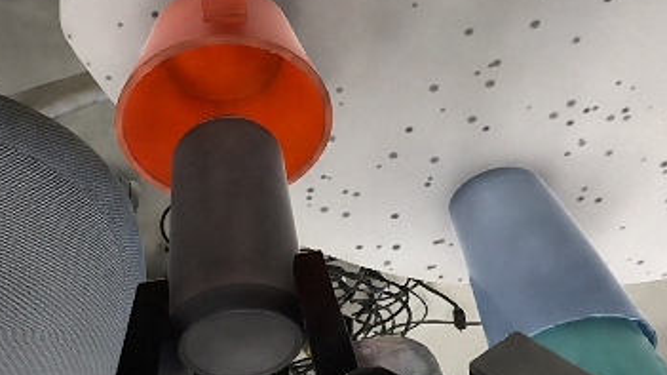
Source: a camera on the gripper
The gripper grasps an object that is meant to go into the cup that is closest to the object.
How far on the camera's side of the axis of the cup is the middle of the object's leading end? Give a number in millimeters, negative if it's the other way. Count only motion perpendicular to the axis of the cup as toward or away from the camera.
-0.1
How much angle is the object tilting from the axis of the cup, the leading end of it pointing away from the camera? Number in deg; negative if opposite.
1
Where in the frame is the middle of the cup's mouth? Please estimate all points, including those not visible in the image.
(224, 128)
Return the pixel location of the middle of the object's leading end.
(226, 150)
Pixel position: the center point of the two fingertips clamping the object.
(239, 298)
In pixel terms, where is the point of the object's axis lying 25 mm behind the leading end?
(232, 226)
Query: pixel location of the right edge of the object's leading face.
(275, 147)
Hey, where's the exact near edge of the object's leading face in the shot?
(225, 112)
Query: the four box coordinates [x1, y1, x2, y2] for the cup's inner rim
[122, 44, 324, 199]
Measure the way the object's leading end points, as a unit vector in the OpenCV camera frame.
[-0.07, -0.56, 0.83]
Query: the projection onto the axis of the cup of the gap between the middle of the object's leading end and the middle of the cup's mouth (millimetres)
8.3
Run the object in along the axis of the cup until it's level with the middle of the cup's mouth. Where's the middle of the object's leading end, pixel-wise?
(225, 129)
